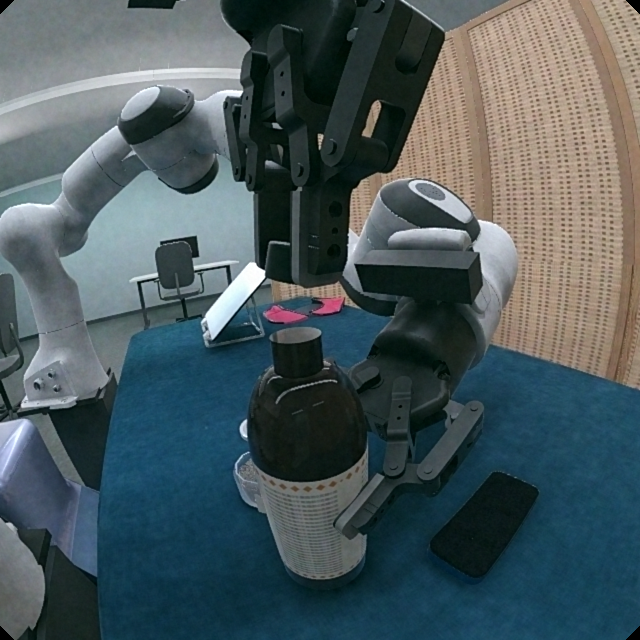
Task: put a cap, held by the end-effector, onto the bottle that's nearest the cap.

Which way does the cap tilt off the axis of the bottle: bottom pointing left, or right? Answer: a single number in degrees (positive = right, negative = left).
-15

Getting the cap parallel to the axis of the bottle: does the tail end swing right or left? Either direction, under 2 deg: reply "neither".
Left

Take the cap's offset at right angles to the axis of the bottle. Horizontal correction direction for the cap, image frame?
left

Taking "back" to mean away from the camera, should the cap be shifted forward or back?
forward

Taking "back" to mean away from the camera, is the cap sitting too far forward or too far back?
too far back
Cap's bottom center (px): [294, 279]
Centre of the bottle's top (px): [295, 334]
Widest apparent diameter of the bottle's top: 52 px
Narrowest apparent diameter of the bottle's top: 16 px
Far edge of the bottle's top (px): [294, 327]
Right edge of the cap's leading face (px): [324, 284]
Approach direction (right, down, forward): [0.09, 0.96, 0.27]
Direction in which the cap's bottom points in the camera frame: [-0.17, 0.95, 0.27]
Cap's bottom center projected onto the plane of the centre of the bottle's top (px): [300, 331]
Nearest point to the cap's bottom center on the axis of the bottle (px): [289, 281]
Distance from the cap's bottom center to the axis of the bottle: 4 mm
